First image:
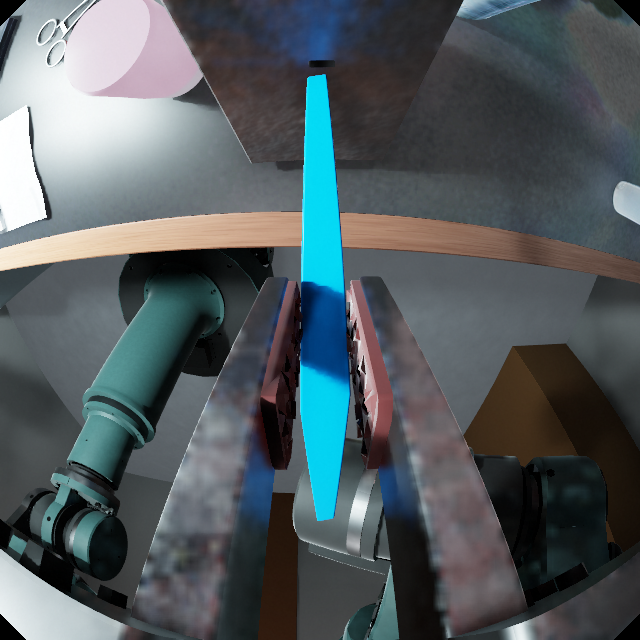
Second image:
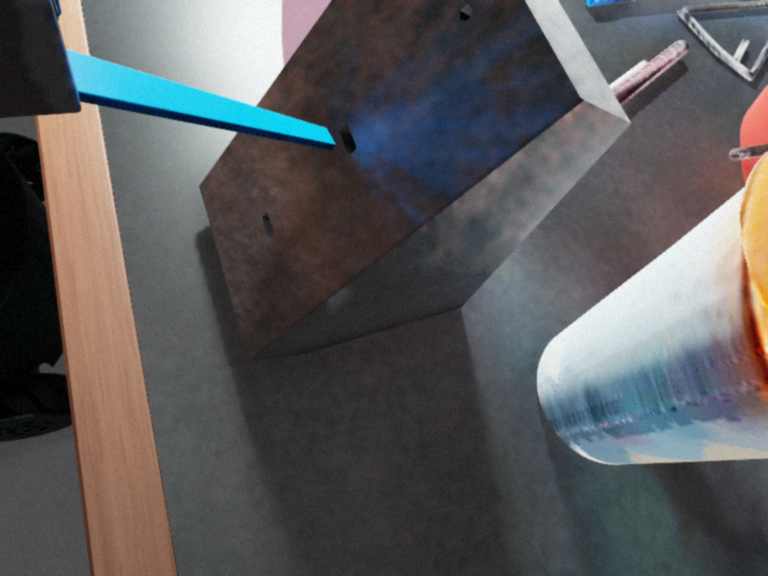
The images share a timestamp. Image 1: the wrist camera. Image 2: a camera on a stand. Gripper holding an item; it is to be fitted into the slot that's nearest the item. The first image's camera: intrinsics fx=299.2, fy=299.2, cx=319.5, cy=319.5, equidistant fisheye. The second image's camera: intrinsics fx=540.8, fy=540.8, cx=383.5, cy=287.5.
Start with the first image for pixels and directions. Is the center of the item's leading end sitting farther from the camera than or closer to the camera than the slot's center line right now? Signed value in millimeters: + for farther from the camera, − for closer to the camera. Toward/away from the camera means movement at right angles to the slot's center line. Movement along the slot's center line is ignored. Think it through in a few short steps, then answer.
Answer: The first image: leading end at [317, 76], slot at [321, 63]
The second image: leading end at [330, 139], slot at [347, 139]
Let g be the gap along the axis, d the offset away from the first image's camera, and s the offset to the right in the first image
s ≈ -1.6 mm
In the first image it looks 4.4 mm out along the axis: 0.72 g + 0.69 d + 0.01 s = 4.4
In the second image it looks 1.0 mm across the axis (down is positive): 0.73 d + 0.68 s = 1.0
Solving: g = 3.4 mm, d = 2.9 mm
So: +2.9
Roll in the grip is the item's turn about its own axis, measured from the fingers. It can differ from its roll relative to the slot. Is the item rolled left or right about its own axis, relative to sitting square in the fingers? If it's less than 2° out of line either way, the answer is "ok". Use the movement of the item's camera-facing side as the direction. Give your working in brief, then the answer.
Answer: Across its leading end, its midline runs from [307, 77] to [326, 76]
Square in the fingers, that would run from [307, 77] to [326, 76]
So it's rolled about 0°
So: ok
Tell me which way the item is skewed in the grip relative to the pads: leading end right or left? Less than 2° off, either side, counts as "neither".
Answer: neither
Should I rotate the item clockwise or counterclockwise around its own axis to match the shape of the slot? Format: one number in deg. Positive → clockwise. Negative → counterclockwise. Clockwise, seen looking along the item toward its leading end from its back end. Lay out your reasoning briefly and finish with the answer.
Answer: Across its leading end, its midline runs from [307, 77] to [326, 76]
Matched to the slot, that would run from [307, 76] to [326, 76]
So it's rolled about 1° counterclockwise
So: +1
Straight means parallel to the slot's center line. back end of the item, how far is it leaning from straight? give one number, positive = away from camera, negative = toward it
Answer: -2°
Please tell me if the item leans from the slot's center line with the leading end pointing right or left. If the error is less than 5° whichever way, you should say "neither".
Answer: neither
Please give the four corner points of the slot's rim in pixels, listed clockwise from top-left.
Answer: [308, 60], [335, 60], [335, 67], [308, 67]
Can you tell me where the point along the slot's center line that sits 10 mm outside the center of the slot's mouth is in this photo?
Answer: [322, 85]
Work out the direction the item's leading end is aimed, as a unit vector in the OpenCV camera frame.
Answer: [-0.02, -1.00, -0.06]
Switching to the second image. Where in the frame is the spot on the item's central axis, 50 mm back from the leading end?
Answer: [145, 93]
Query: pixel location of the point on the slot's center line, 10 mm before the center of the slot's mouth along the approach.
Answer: [318, 133]
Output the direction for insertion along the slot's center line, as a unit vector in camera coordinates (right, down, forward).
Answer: [0.70, -0.03, 0.71]
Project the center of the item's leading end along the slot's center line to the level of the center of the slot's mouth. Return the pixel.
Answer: [340, 141]
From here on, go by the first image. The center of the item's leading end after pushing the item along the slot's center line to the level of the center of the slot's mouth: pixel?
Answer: [316, 69]
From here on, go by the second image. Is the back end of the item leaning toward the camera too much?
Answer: Yes
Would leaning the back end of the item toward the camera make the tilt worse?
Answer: Yes
